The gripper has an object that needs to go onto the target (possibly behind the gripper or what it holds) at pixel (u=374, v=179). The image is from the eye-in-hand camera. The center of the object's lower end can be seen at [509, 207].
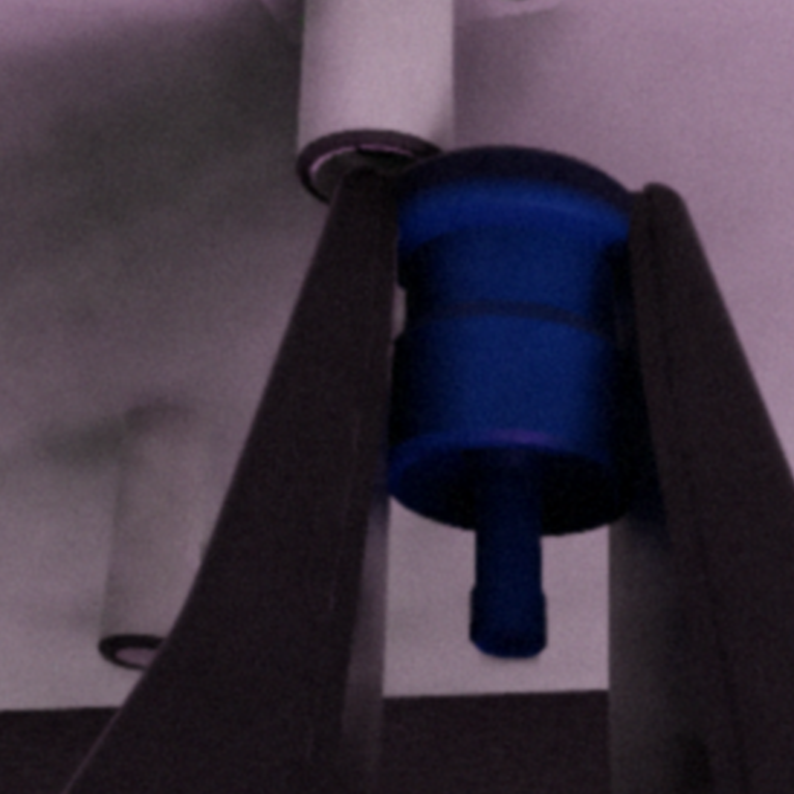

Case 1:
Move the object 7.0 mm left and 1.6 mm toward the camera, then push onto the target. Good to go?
Yes. It's already straight, so go ahead.
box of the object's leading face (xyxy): [379, 141, 641, 268]
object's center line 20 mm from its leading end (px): [508, 610]
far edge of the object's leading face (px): [506, 267]
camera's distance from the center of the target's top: 10.6 cm
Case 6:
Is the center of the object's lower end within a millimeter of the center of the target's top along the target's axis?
yes
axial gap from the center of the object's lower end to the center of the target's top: 0.5 mm
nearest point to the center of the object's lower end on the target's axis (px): [374, 188]
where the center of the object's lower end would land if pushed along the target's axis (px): [509, 198]
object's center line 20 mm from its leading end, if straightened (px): [520, 610]
